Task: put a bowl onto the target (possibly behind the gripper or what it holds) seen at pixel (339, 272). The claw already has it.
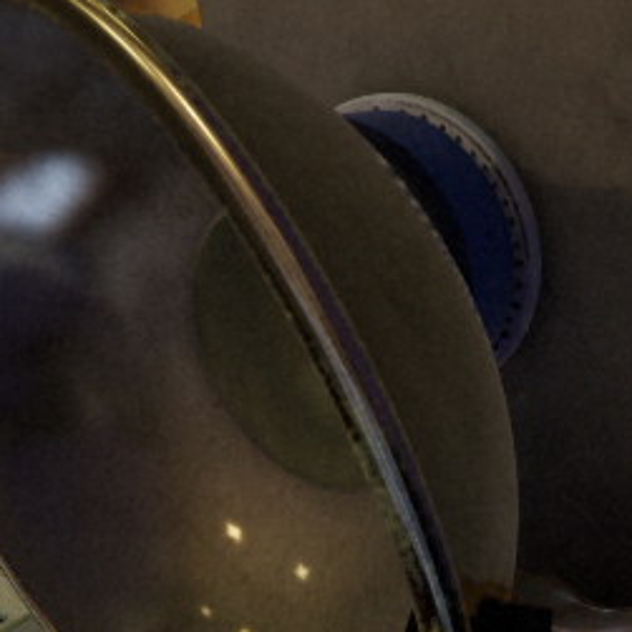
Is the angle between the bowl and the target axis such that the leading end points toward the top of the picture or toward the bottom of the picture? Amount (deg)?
up, 1 deg
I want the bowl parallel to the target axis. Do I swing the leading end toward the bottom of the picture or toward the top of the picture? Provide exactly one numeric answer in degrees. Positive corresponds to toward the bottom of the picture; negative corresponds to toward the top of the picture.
1
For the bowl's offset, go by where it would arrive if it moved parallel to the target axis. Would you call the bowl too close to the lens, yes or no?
Yes
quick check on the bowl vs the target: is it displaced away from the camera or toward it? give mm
toward the camera, 8.0 mm
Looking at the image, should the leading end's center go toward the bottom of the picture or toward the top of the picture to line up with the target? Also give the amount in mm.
up, 15.4 mm
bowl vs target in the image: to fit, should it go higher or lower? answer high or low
high
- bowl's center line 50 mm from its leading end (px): [140, 438]
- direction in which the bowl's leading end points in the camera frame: [0.60, -0.43, 0.68]
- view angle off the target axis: 45 deg
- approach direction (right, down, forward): [0.61, -0.42, 0.68]
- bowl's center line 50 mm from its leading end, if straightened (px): [138, 435]
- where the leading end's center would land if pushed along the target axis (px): [377, 310]
